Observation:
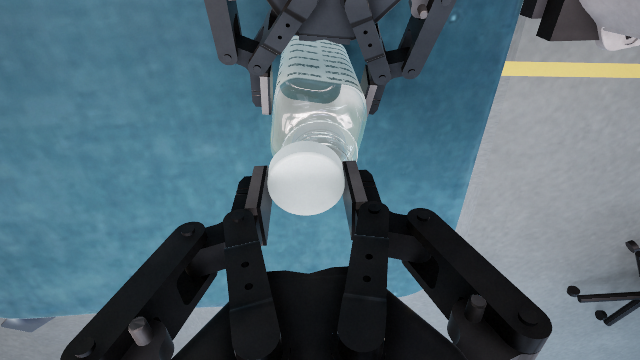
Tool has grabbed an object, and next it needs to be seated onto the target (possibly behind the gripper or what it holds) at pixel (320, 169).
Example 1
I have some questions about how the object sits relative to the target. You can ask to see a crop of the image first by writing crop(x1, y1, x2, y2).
crop(230, 120, 370, 260)
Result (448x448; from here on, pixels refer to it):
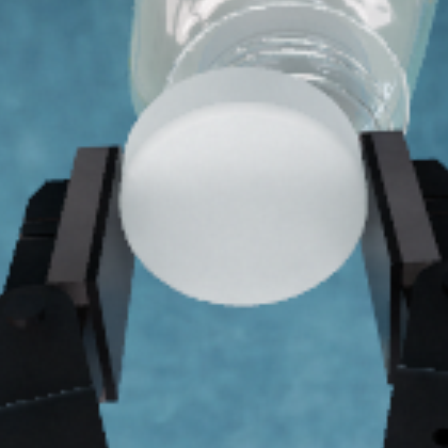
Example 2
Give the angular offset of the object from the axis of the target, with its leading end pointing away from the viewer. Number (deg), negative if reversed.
1
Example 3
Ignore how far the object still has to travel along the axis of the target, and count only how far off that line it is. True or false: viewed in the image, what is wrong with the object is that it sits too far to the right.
False
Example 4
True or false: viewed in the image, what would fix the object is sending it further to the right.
True
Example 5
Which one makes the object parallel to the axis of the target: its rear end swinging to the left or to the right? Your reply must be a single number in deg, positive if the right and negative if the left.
0
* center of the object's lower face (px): (243, 172)
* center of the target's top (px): (290, 157)
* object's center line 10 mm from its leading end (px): (244, 207)
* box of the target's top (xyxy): [195, 74, 386, 233]
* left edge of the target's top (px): (193, 163)
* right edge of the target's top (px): (387, 152)
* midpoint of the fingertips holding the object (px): (244, 205)
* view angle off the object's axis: 34°
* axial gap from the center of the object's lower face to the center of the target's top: 5.0 mm
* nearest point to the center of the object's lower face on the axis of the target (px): (291, 174)
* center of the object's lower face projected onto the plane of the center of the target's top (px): (242, 155)
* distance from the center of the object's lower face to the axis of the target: 8.0 mm
